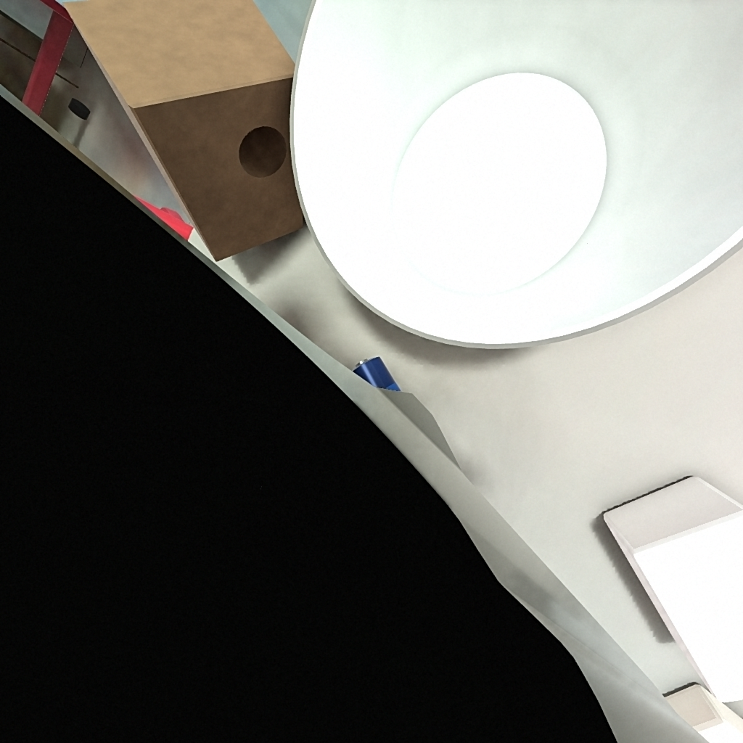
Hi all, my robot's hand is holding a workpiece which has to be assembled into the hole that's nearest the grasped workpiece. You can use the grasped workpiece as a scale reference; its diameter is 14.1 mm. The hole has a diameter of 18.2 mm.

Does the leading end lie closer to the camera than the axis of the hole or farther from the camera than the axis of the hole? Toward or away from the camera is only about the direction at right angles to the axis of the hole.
farther
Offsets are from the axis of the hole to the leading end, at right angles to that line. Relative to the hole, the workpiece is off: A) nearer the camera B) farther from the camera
B
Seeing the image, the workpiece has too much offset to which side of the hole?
The left
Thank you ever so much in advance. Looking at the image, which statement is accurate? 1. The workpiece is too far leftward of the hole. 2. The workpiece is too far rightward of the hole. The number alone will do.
1
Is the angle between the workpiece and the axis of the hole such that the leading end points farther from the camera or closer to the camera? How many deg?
farther, 5°
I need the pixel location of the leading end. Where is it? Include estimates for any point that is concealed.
[361, 362]
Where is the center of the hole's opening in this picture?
[263, 153]
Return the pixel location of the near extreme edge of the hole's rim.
[250, 130]
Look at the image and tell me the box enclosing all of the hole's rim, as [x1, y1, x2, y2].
[238, 126, 286, 177]
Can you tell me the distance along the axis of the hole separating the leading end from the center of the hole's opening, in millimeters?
82.3 mm
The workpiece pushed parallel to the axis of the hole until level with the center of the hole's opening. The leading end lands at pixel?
[245, 183]
